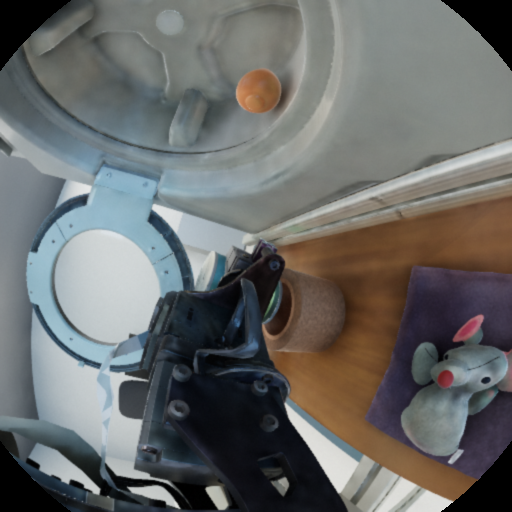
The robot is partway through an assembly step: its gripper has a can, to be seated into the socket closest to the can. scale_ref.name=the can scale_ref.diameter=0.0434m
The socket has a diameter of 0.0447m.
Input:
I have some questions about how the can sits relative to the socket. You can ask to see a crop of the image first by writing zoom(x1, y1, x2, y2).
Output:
zoom(170, 210, 320, 360)
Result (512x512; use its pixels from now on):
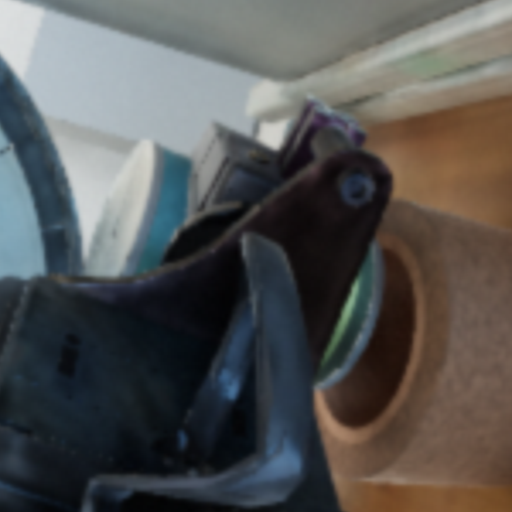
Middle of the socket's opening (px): [362, 337]
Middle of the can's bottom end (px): [331, 306]
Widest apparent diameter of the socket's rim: 184 px
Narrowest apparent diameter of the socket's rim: 92 px
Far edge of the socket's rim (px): [322, 328]
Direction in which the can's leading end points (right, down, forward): [0.85, 0.36, 0.39]
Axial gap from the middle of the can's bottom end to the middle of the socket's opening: 0.006 m
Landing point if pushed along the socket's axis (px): [352, 310]
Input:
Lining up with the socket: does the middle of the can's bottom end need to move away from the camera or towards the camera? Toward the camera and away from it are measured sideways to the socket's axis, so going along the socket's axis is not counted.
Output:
Towards
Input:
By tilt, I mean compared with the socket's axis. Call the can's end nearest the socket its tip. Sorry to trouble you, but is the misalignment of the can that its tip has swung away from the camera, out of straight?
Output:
Yes
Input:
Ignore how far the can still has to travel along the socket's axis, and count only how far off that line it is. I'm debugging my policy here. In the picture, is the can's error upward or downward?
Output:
Upward
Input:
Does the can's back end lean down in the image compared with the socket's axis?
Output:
No
